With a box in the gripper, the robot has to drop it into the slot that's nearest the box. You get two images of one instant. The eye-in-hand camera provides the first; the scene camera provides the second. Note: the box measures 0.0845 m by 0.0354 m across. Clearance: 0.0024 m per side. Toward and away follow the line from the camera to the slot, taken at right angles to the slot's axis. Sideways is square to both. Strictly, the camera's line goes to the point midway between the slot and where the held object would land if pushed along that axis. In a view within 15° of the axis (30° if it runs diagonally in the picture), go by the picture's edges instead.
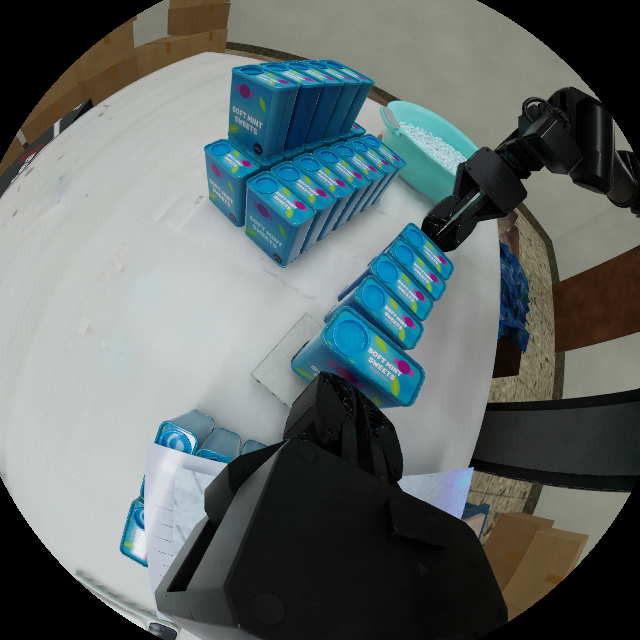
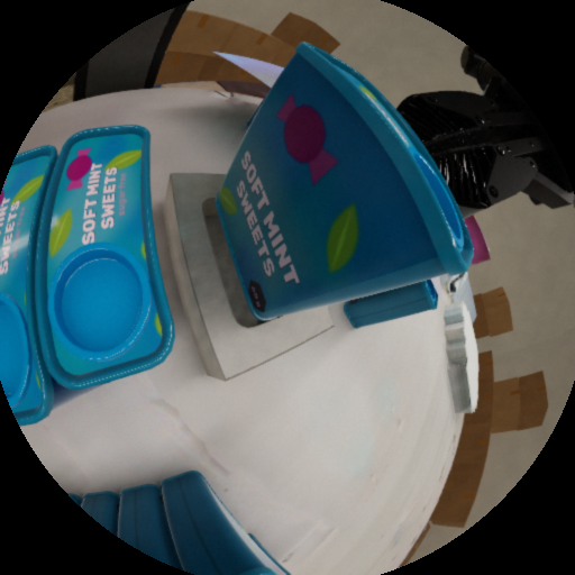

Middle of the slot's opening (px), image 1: (330, 376)
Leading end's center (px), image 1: (329, 379)
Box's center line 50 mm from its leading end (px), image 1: (349, 370)
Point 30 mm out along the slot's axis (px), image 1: (340, 376)
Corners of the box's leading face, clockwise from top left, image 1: (307, 341), (367, 389), (351, 415), (287, 367)
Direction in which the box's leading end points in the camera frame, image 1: [-0.31, 0.37, 0.88]
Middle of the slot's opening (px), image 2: (244, 253)
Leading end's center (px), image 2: (257, 247)
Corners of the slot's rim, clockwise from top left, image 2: (199, 197), (250, 197), (293, 312), (239, 332)
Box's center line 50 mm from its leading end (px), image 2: (303, 202)
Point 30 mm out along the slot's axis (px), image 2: (267, 228)
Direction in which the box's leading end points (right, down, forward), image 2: [-0.49, 0.22, 0.84]
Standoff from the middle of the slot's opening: 9.2 mm
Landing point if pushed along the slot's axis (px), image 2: (250, 254)
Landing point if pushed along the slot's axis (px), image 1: (326, 379)
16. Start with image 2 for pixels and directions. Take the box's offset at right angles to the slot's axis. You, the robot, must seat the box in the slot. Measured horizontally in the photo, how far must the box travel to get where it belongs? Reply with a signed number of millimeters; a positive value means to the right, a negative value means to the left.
-3.5 mm
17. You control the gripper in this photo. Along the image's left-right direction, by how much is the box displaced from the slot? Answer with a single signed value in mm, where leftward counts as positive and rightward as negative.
-3.5 mm
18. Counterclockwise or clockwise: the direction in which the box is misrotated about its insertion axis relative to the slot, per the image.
counterclockwise
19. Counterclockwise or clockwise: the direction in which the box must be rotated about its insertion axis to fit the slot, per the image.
clockwise
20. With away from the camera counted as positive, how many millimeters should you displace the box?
-3.0 mm
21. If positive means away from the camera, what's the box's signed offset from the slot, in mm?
+3.0 mm
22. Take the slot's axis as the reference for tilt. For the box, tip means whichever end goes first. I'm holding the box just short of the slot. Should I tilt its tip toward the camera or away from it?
Toward the camera.
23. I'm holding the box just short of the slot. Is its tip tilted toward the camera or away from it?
Away from the camera.
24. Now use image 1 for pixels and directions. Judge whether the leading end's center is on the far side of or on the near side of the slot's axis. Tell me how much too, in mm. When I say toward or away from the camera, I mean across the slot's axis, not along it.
Near side, 3.9 mm
